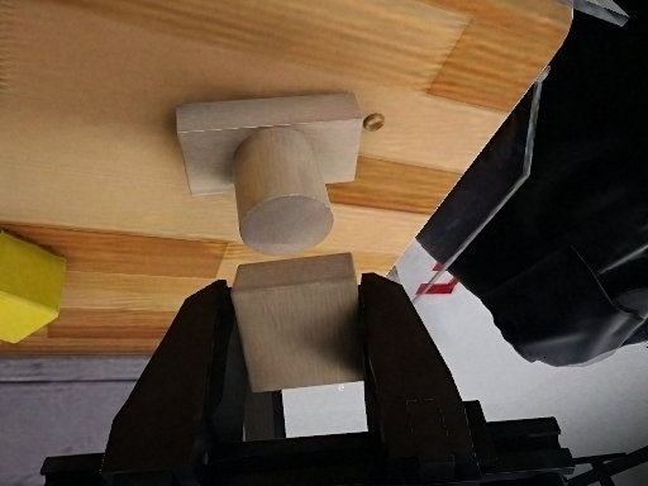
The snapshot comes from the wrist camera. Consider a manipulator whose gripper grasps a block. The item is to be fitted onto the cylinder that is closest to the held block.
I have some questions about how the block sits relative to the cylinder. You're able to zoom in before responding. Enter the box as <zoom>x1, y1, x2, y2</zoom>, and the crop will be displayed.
<zoom>160, 100, 450, 390</zoom>
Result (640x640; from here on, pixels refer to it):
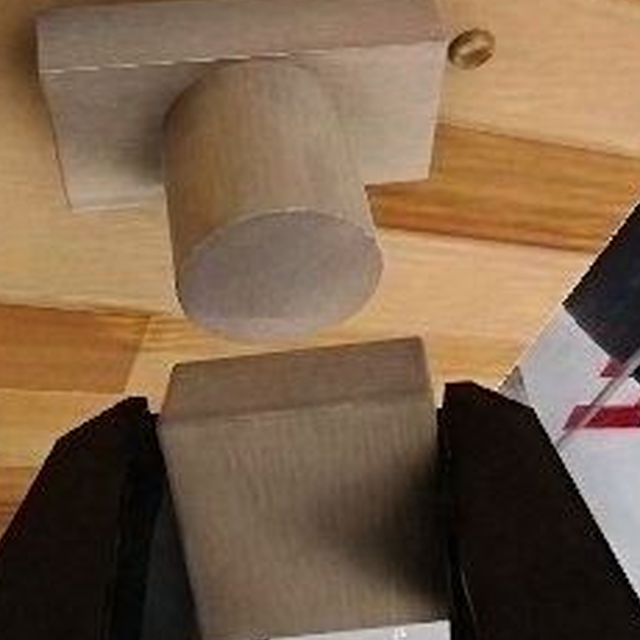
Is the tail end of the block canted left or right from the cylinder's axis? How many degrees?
left, 6°
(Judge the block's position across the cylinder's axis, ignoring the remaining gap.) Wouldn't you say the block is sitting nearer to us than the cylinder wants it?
Yes
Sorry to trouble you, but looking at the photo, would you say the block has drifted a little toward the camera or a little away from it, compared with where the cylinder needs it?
toward
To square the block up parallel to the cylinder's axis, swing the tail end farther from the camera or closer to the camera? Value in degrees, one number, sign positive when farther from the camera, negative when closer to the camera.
29
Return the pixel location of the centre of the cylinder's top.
(281, 282)
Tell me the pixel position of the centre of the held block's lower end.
(314, 459)
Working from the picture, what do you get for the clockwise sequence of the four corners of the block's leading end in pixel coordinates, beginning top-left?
(170, 360), (424, 332), (445, 549), (214, 574)
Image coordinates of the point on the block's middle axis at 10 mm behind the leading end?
(312, 505)
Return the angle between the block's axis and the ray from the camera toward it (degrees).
31°
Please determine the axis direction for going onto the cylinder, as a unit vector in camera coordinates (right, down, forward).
[-0.18, -0.78, 0.60]
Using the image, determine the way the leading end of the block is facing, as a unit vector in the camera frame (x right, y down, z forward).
[-0.02, -0.40, 0.91]
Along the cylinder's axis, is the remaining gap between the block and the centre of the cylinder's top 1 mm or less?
no
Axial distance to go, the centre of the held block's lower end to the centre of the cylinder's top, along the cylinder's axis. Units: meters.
0.0303 m
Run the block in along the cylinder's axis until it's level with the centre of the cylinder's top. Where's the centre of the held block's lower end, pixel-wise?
(279, 271)
